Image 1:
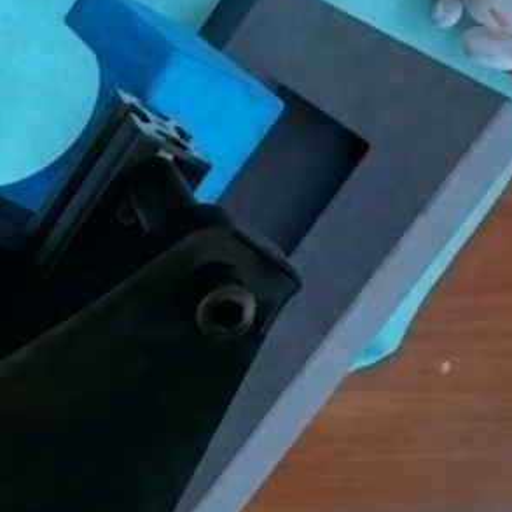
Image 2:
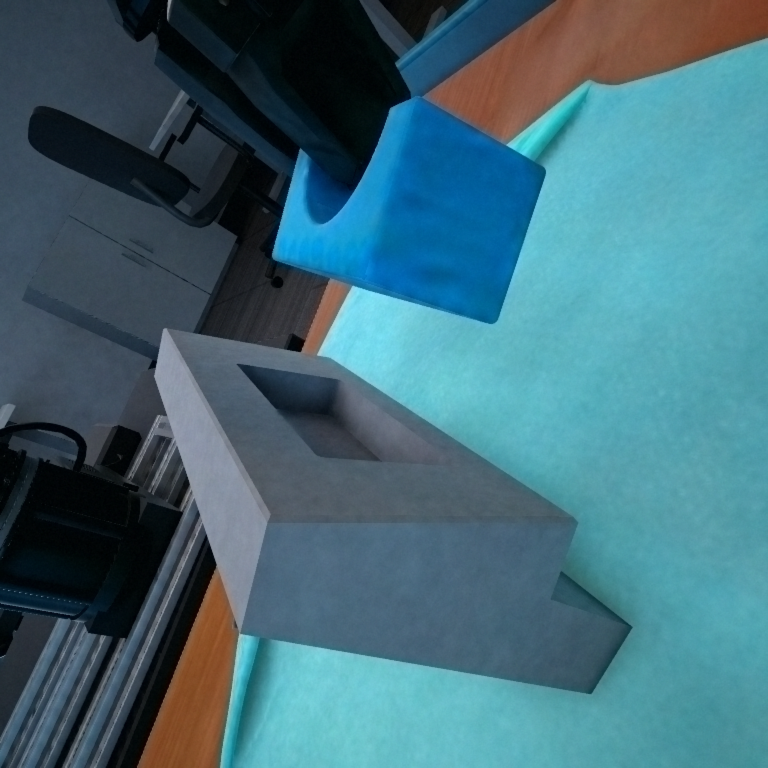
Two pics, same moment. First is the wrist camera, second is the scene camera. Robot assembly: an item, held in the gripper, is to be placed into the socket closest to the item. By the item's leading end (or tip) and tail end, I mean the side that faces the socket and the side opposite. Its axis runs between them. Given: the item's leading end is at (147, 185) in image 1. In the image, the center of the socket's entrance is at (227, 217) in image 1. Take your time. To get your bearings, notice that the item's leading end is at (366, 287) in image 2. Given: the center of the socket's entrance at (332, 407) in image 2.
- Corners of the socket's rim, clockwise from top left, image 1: (257, 66), (372, 145), (194, 385), (111, 275)
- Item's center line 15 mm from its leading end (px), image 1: (94, 166)
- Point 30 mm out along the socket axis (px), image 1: (142, 187)
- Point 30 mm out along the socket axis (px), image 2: (365, 280)
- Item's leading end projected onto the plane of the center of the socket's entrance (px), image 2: (334, 408)
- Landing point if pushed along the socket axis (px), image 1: (228, 213)

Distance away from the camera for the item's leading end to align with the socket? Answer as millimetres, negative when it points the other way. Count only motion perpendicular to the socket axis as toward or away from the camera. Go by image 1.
-0.1

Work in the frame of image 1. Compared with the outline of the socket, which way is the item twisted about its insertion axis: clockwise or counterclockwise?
It's twisted clockwise.

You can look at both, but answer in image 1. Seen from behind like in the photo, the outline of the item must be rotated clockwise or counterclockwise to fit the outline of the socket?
counterclockwise

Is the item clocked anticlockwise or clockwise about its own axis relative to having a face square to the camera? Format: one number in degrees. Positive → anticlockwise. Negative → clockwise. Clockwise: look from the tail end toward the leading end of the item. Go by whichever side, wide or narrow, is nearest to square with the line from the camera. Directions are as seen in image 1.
-24

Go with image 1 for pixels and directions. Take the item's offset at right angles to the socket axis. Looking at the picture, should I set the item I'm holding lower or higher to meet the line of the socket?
lower

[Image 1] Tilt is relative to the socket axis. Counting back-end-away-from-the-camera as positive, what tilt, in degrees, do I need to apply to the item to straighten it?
-3 degrees
